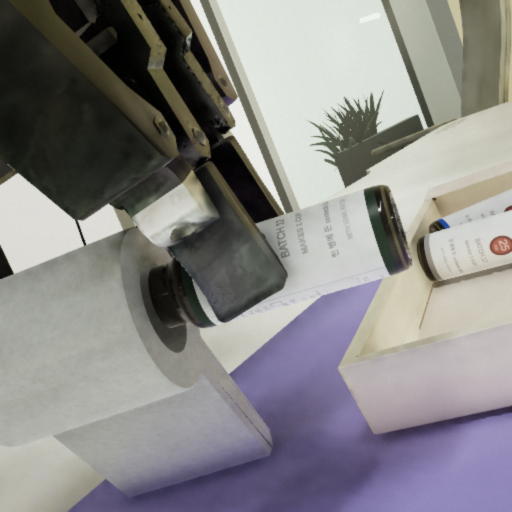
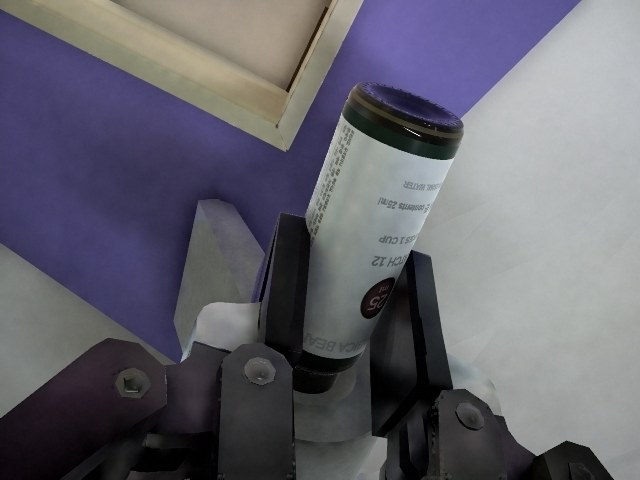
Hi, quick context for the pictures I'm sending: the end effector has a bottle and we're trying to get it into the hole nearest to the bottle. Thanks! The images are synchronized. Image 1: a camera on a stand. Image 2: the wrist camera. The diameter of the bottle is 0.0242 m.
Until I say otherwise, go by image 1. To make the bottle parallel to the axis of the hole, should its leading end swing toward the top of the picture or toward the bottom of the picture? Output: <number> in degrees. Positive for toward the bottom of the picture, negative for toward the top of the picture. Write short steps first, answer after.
Leading end at (163, 297)
50 mm back along its center line: (328, 247)
If it were straight, that would be at (325, 236)
The difference has a component of 10.5 px toward the bottom of the picture
At about 3.68 px/mm, that's 10.5 / 3.68 = 2.9 mm
Its tail end leans asin(2.9 / 50) = 3° that way, so its leading end points toward the top of the picture
Final answer: 3
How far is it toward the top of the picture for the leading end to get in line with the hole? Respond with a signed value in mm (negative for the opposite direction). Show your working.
Leading end at (163, 297), hole at (164, 306)
Gap along the axis ≈ 0.7 mm
Pushed straight in, it lands at (161, 297)
Its miss has a component of 9.2 px toward the top of the picture
Scale that way ≈ 3.47 px/mm
Offset = 9.2 / 3.47 = 2.7 mm
Final answer: -2.7
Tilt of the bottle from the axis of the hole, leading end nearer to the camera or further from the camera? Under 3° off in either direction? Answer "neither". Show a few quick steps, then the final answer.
If it were straight, the bottle would be seen about 69° from end-on
It's seen about 68° from end-on
Its tail end leans 69 - 68 = 1° nearer to the camera, so its leading end points further from the camera
Final answer: neither
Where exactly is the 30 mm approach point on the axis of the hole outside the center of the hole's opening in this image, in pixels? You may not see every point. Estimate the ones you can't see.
(259, 271)
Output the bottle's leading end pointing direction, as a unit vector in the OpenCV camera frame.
[-0.93, 0.28, 0.25]
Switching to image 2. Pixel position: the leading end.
(302, 366)
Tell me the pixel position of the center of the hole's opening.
(304, 362)
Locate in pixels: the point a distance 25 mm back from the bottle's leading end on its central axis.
(335, 287)
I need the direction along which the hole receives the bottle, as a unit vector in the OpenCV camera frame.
[-0.28, 0.82, 0.50]
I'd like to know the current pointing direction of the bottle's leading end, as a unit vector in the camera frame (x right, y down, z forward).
[-0.32, 0.84, 0.45]
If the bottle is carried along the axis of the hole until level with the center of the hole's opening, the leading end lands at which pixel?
(301, 368)
